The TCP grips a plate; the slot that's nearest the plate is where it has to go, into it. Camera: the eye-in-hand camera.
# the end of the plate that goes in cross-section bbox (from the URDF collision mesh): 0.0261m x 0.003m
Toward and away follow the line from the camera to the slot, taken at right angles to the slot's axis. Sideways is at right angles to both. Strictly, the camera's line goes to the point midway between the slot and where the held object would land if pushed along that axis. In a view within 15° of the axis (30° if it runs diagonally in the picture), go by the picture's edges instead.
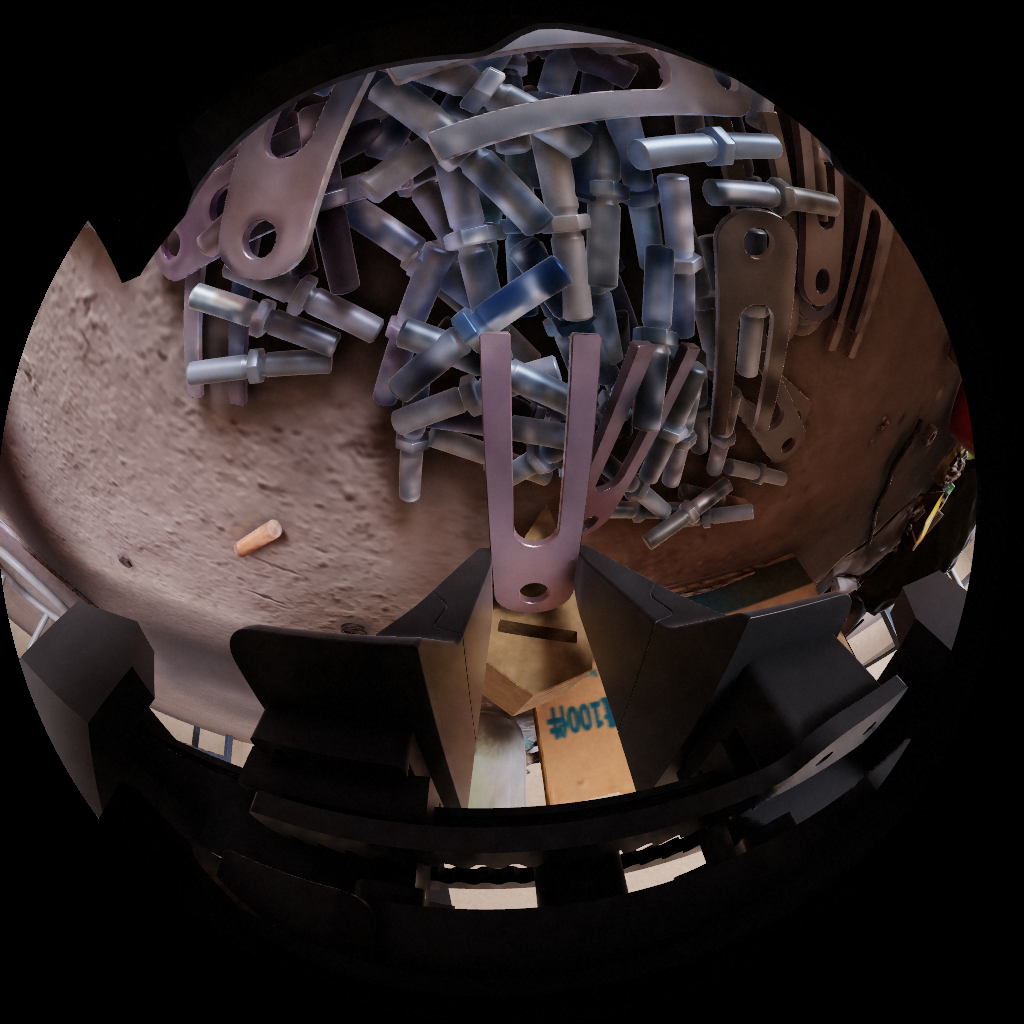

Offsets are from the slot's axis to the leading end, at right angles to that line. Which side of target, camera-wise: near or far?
Far.
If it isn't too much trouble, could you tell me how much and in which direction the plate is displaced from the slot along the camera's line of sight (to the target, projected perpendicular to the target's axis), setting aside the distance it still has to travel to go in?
5 mm away from the camera
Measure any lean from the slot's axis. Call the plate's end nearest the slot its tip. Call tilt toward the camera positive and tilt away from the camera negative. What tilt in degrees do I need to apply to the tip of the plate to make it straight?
-7°
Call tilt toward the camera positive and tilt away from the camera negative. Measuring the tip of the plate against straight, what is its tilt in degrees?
+7°
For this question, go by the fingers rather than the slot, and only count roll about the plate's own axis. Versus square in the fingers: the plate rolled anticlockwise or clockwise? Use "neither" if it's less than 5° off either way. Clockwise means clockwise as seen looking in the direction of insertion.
neither
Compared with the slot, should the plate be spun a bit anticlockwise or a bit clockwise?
clockwise
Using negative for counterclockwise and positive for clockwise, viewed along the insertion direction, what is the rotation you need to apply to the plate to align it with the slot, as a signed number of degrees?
+7°
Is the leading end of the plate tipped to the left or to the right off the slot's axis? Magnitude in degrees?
right, 15°
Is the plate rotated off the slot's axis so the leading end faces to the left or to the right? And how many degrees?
right, 15°
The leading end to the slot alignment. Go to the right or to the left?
right
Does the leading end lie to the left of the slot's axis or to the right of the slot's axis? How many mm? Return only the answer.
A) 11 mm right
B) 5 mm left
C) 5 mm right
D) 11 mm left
B
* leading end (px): (532, 610)
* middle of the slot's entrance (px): (538, 631)
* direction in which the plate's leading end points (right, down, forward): [0.01, 0.83, 0.56]
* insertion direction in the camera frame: [-0.17, 0.68, 0.72]
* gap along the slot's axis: 4 mm
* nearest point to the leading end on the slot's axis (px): (540, 627)
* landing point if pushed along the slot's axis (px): (530, 614)
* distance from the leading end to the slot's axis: 7 mm
